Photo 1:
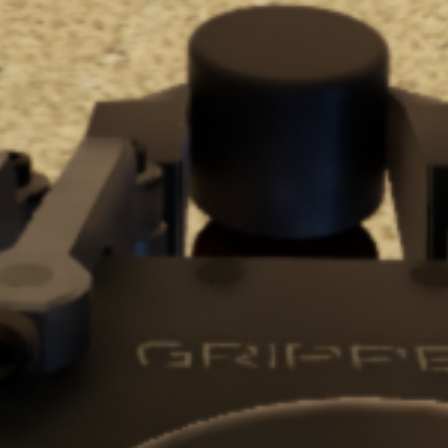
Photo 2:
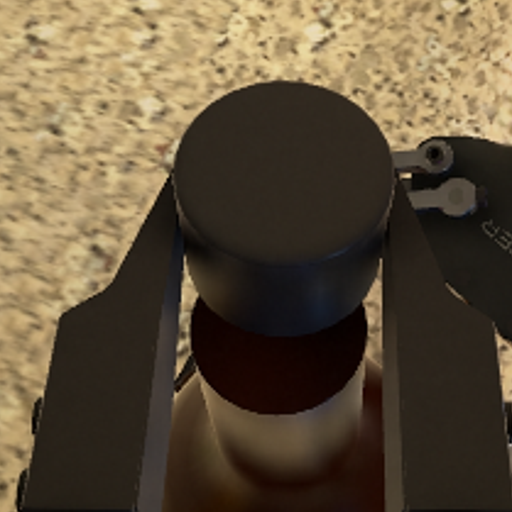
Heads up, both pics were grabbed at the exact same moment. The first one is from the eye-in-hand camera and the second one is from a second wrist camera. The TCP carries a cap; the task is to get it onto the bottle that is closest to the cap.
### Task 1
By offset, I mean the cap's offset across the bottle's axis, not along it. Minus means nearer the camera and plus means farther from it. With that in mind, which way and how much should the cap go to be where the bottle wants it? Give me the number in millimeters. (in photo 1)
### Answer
-12.1 mm

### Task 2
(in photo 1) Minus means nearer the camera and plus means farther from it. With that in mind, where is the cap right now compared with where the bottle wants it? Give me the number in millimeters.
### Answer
+12.1 mm

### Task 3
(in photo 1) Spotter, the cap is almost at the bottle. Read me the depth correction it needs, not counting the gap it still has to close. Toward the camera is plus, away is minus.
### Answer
+12.1 mm

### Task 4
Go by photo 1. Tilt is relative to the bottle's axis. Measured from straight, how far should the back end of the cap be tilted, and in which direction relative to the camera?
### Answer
5°, toward the camera

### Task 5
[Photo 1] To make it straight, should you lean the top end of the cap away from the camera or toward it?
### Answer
toward

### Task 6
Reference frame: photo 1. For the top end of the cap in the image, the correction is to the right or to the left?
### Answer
left
